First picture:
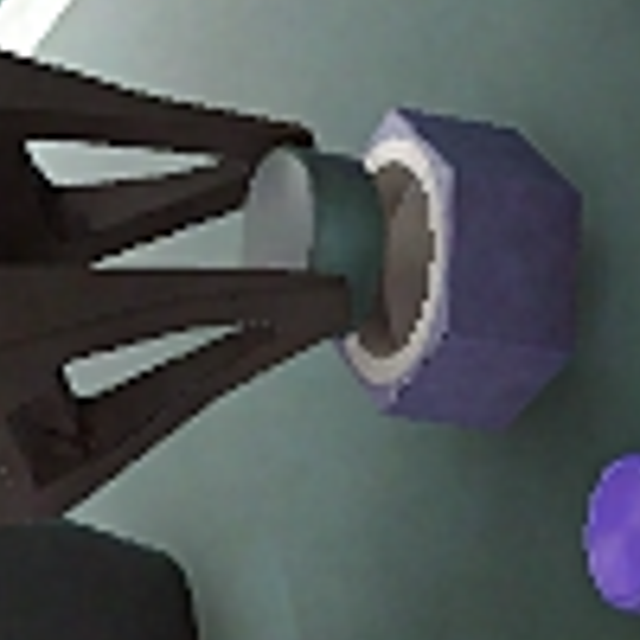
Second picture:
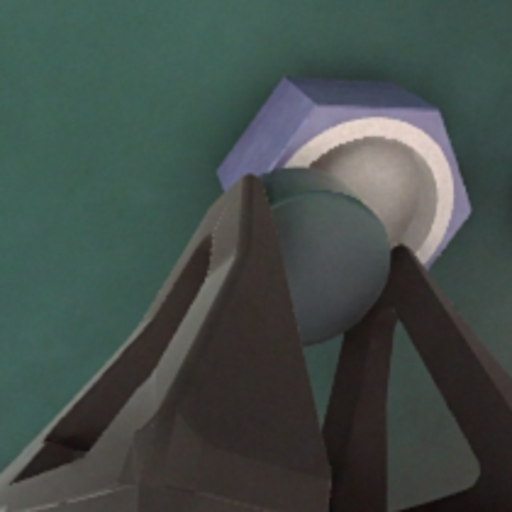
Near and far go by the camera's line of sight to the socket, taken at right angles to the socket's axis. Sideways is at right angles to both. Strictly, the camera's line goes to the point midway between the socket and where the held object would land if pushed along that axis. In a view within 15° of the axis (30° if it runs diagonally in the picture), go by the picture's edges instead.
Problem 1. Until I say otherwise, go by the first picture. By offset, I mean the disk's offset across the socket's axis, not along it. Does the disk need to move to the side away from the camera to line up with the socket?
No
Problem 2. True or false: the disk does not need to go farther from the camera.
True
